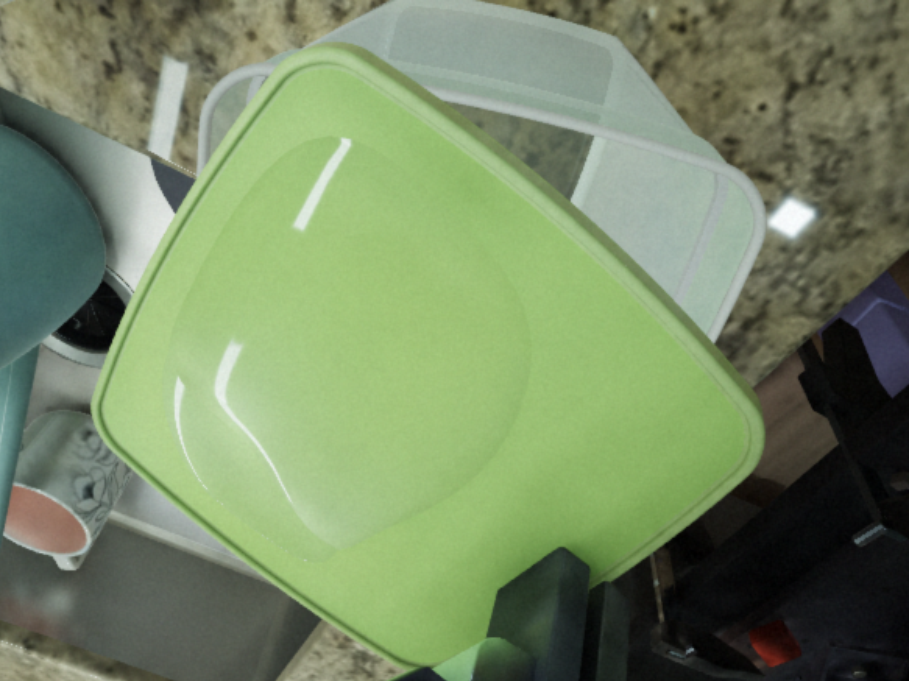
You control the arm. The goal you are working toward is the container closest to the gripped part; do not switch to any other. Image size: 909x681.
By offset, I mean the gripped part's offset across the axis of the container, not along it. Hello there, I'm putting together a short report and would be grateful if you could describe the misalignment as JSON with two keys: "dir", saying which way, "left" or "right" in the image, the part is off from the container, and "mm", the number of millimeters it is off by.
{"dir": "left", "mm": 7}
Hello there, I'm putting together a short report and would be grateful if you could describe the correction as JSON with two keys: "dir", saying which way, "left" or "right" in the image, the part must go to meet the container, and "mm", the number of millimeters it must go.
{"dir": "right", "mm": 7}
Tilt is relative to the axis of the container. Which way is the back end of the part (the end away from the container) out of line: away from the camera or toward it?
Toward it
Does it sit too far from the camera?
Yes.
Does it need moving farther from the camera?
No.
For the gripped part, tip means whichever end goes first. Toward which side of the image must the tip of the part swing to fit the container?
Left
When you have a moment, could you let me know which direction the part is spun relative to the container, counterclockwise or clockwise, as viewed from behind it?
Clockwise
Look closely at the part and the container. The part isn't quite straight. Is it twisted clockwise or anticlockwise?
clockwise
